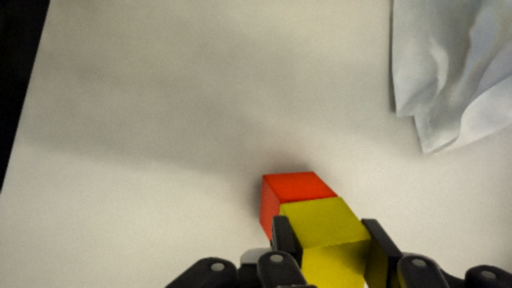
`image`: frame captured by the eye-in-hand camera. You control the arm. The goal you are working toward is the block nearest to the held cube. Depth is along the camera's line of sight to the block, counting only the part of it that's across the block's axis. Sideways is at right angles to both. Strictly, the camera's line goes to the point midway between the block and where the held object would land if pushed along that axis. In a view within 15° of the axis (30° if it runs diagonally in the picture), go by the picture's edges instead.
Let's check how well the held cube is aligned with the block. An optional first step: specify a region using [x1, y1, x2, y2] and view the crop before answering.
[240, 130, 380, 270]
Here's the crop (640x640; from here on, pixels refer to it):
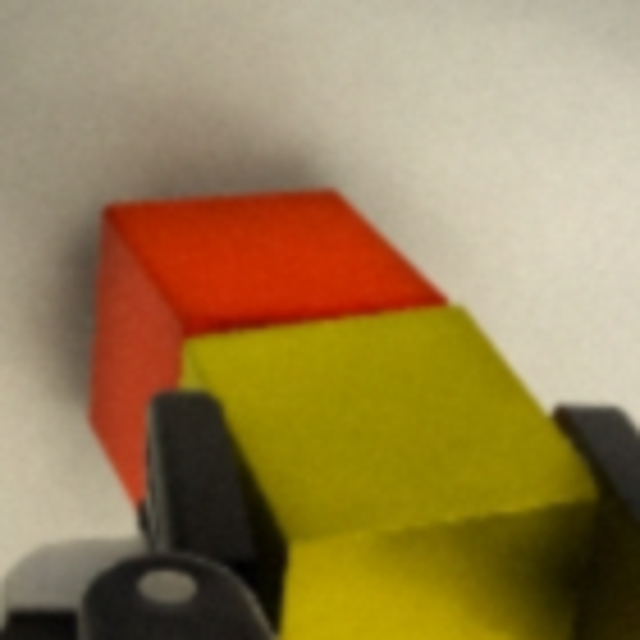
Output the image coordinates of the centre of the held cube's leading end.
(312, 442)
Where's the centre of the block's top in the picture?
(311, 438)
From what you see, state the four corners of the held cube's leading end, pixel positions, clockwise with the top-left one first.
(181, 336), (462, 300), (429, 536), (167, 577)
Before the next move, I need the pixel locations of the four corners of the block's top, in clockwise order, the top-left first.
(187, 324), (457, 299), (423, 541), (166, 576)
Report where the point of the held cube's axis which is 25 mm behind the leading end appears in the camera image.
(411, 615)
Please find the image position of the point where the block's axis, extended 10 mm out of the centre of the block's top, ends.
(352, 491)
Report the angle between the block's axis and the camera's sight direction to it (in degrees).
40°
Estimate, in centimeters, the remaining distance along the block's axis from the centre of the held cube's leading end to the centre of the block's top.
0.38 cm
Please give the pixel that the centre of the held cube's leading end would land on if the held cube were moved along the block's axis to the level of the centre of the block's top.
(297, 422)
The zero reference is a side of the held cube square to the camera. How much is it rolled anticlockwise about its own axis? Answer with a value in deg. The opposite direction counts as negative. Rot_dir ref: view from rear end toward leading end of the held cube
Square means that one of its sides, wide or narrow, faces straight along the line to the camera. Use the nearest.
-28
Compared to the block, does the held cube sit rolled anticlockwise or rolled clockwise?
anticlockwise
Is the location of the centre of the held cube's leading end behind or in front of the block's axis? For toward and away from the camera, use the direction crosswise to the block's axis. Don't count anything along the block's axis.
in front
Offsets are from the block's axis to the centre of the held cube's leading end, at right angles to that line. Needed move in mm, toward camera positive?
-2.8 mm
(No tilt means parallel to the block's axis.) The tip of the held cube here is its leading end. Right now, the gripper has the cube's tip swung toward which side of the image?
Right
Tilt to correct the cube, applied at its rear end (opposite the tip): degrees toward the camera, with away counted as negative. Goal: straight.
3°
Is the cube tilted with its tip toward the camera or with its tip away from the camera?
It's tilted 3° with its tip toward the camera.
